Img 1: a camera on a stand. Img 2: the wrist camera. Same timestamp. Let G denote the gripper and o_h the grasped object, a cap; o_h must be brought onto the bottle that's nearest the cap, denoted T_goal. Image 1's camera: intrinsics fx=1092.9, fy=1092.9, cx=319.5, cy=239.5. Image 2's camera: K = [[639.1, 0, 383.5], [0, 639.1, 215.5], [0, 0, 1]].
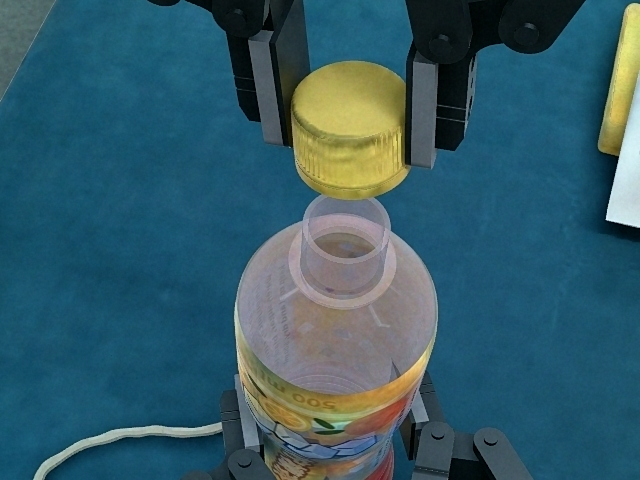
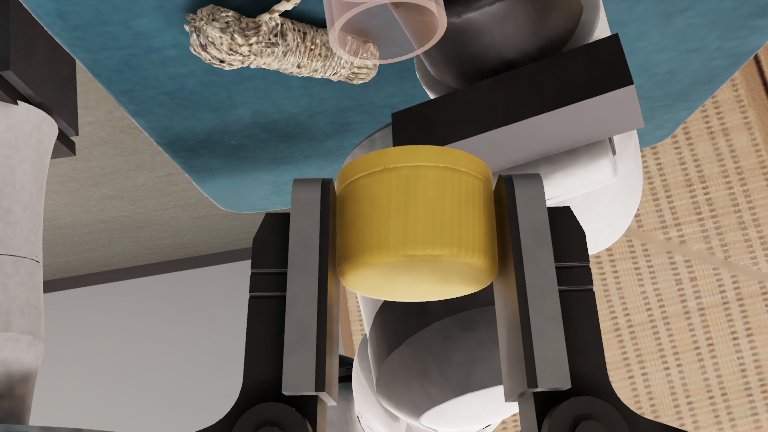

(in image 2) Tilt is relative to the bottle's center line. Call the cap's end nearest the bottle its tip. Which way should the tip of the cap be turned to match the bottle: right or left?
Left

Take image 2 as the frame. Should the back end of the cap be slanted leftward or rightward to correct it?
It should be slanted rightward.

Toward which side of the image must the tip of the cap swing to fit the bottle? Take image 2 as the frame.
Left

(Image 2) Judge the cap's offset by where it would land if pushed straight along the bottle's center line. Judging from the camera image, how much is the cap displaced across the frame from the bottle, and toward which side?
0.6 mm toward the left

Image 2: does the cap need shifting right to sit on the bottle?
yes

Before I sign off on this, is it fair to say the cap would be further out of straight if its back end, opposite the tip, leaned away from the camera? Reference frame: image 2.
No
